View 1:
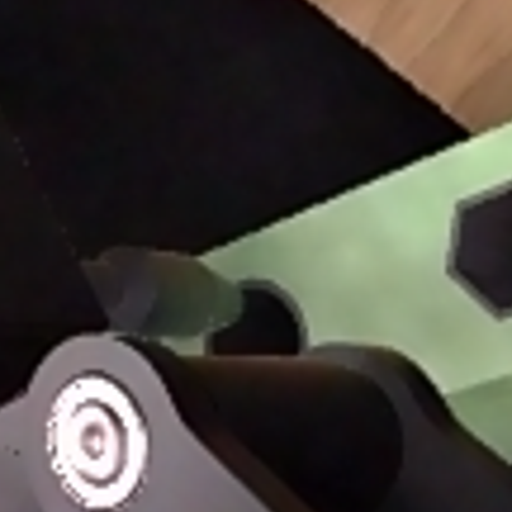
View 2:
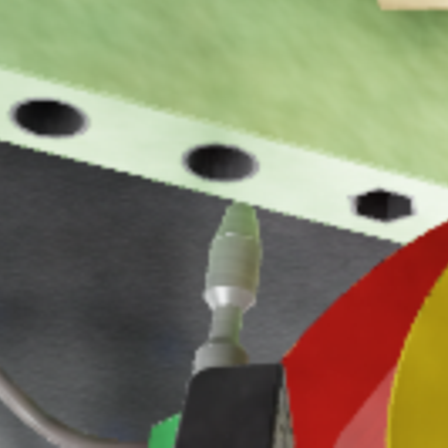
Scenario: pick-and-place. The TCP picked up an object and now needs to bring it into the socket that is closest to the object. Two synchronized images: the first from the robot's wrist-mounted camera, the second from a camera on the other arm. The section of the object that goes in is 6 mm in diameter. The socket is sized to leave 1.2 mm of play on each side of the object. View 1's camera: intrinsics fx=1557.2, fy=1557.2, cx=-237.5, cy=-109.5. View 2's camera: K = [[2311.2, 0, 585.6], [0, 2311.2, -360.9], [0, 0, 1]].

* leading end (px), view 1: (228, 303)
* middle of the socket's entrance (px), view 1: (254, 343)
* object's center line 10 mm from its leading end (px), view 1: (137, 291)
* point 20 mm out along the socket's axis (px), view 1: (72, 321)
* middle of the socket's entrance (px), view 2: (220, 163)
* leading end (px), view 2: (241, 207)
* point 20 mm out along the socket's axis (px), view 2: (198, 315)
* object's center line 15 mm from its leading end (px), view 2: (226, 324)
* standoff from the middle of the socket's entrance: 6.0 mm
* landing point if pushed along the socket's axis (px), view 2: (247, 163)
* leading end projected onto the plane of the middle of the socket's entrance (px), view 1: (279, 310)
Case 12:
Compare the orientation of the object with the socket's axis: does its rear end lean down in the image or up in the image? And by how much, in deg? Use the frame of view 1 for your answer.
down, 0.4 degrees
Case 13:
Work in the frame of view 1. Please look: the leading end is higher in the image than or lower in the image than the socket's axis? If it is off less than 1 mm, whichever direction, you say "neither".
higher
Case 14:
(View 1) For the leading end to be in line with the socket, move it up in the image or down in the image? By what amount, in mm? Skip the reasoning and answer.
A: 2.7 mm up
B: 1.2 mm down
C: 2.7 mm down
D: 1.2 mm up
C
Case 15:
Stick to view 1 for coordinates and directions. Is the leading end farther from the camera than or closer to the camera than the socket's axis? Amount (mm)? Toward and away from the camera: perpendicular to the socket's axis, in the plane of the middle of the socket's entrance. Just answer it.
closer, 2.1 mm
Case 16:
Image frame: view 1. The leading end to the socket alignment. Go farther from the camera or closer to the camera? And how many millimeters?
farther, 2.1 mm
